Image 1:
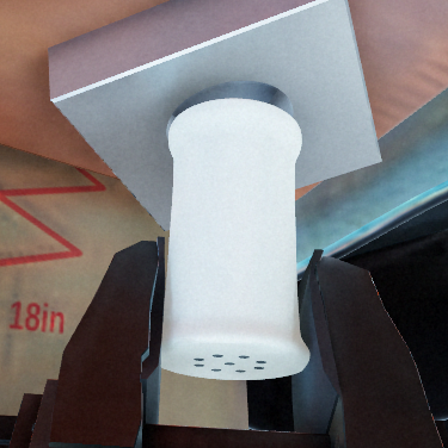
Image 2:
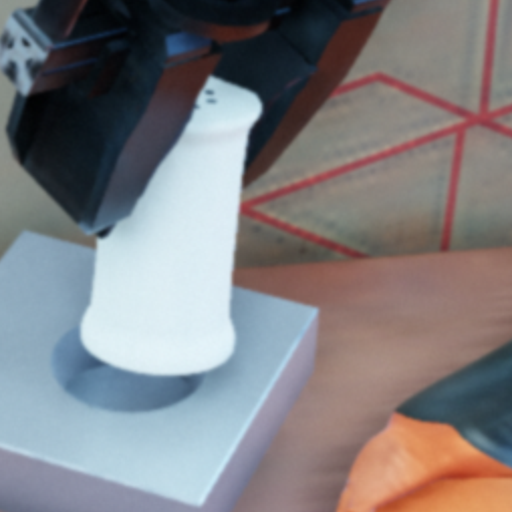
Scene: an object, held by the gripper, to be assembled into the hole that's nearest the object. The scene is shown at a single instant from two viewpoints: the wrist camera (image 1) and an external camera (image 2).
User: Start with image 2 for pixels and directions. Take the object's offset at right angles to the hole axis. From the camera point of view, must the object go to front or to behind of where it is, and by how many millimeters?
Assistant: To behind, 3.6 mm
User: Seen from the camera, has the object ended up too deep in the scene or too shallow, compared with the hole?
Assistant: Too shallow
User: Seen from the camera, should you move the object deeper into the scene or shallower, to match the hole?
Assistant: Deeper
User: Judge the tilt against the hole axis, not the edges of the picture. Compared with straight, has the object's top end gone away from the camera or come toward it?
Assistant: Away
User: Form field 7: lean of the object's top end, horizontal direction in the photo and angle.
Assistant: Right, 3°
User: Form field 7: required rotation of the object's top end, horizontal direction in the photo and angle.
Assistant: Left, 3°
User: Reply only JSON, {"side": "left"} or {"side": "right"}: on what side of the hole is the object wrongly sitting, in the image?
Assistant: {"side": "right"}
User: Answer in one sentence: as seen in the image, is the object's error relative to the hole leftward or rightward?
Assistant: Its error is rightward.
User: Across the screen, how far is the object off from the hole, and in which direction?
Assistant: 5.1 mm to the right
